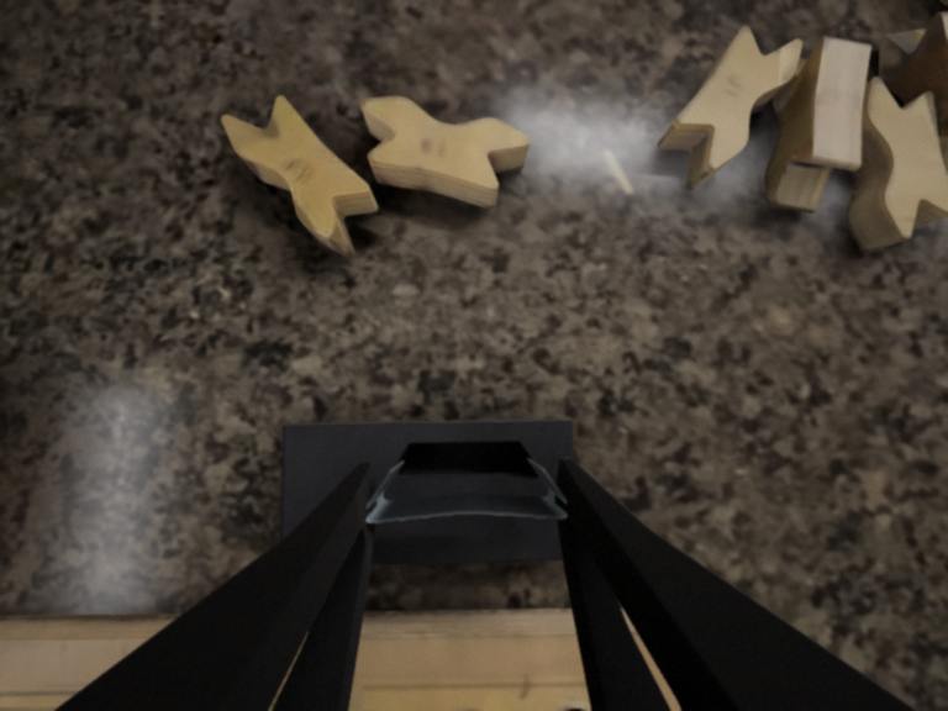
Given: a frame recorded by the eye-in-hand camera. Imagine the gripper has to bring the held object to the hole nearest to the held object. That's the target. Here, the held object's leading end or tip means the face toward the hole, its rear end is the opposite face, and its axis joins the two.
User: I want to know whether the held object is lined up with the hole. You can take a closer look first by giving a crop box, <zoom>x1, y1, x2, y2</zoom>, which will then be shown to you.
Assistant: <zoom>350, 330, 620, 600</zoom>
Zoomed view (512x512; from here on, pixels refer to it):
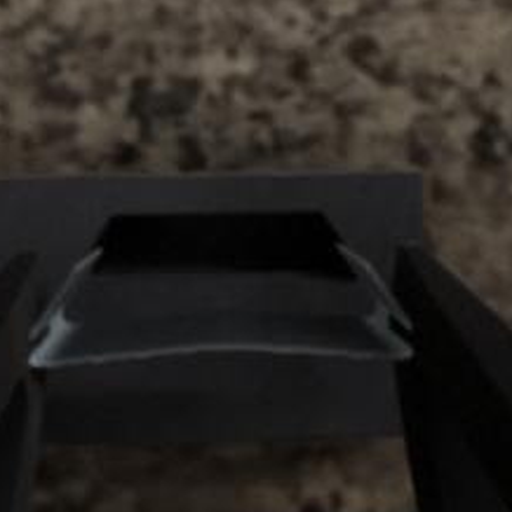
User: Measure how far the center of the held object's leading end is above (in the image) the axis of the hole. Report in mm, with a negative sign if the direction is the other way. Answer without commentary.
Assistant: -2.5
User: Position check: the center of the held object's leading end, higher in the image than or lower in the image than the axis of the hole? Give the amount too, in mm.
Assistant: Lower, 2.5 mm
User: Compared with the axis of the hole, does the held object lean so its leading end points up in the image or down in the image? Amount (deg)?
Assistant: Down, 1 degree
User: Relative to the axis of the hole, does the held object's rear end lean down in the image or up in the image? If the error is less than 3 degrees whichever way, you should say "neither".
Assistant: neither
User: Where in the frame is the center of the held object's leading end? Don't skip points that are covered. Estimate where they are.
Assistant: (219, 285)
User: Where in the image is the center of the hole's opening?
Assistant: (217, 249)
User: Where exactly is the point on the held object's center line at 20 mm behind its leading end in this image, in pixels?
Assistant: (221, 309)
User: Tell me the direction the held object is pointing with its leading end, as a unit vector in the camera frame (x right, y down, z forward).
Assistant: [-0.03, 0.12, 0.99]
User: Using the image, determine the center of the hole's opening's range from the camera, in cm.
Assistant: 14.8 cm
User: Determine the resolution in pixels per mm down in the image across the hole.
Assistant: 6.1
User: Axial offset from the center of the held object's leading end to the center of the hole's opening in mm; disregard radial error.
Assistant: Hard to tell when looking along the axis: roughly 12 to 28 mm. A side view would settle it.
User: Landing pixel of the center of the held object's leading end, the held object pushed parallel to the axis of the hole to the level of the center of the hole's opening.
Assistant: (218, 264)
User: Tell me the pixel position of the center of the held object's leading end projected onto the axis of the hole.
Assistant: (218, 267)
